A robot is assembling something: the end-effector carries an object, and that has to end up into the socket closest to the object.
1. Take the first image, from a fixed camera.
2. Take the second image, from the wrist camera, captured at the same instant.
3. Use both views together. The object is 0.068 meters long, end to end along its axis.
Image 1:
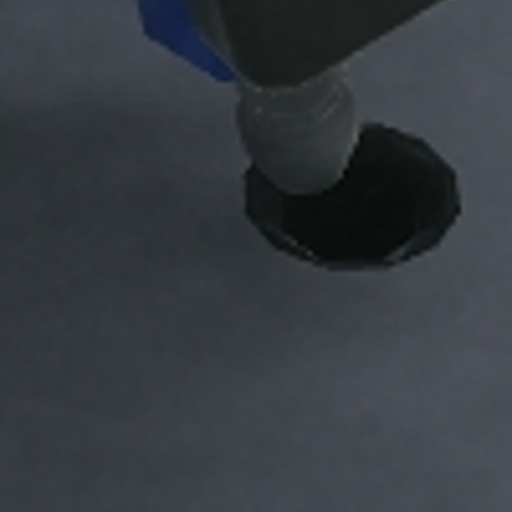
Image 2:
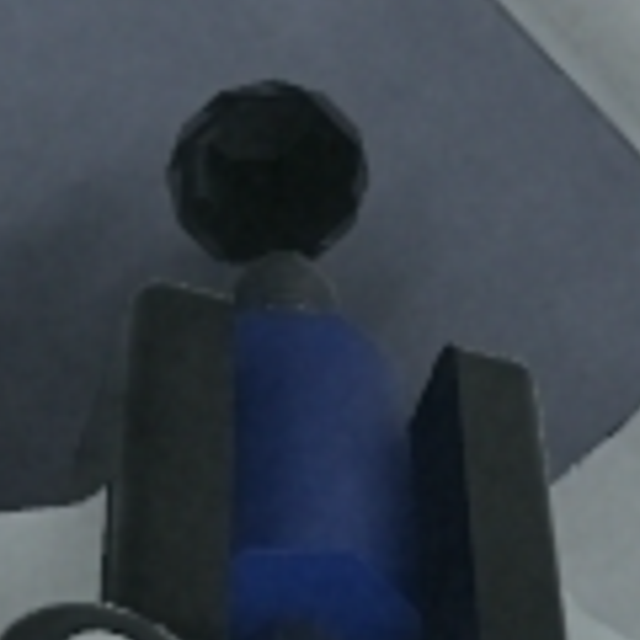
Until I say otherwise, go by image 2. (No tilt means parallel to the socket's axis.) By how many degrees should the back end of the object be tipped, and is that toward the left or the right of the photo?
4.3°, toward the right.
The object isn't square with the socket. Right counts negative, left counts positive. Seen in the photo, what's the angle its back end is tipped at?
4.3°
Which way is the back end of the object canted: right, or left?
It's canted left.
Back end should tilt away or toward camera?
toward
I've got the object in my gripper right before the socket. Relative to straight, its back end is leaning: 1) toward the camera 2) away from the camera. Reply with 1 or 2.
2
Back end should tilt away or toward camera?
toward
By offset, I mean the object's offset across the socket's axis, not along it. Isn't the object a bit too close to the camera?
No
